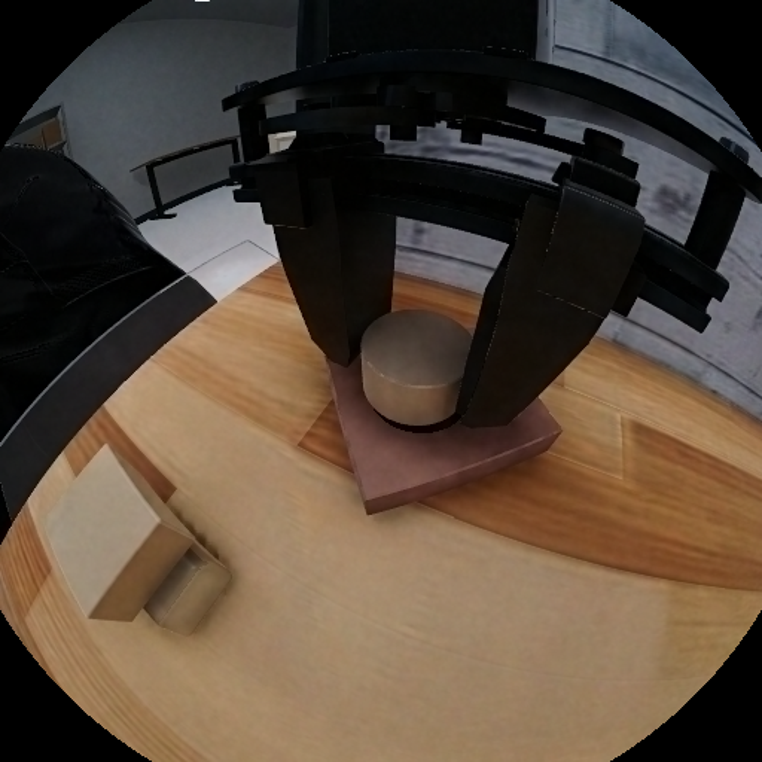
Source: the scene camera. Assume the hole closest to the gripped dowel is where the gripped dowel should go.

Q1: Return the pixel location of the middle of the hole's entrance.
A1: [419, 390]
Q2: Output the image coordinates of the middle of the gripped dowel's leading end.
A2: [414, 383]
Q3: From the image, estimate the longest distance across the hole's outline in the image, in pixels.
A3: 101 px
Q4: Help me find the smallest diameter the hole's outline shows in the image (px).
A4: 76 px
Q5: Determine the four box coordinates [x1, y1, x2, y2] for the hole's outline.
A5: [368, 356, 468, 433]
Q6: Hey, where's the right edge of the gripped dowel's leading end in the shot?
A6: [465, 390]
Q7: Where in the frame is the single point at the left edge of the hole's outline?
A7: [369, 383]
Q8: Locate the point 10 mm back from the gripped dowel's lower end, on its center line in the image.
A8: [418, 356]
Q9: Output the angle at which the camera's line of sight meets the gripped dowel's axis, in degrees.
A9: 41 deg
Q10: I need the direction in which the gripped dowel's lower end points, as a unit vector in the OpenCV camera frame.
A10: [0.00, 0.66, 0.75]
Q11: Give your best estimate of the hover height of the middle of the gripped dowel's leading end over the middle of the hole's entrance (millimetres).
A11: 3.4 mm
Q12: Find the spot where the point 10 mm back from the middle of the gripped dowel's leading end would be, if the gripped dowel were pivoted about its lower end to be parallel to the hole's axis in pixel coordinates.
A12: [418, 355]
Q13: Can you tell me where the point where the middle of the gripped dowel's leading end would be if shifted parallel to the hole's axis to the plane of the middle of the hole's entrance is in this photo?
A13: [413, 392]
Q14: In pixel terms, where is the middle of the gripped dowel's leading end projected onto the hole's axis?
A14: [420, 382]
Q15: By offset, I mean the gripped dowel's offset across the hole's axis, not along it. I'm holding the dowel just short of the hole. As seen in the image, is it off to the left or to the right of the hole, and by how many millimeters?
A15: To the left, 1.4 mm
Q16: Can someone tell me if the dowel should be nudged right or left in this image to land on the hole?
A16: It should be nudged right.
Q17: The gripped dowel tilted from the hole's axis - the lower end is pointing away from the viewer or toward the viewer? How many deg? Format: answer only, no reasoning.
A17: away, 1 deg
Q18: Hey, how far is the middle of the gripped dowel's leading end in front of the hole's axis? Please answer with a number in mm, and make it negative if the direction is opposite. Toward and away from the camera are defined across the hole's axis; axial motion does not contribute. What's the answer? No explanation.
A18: 0.8
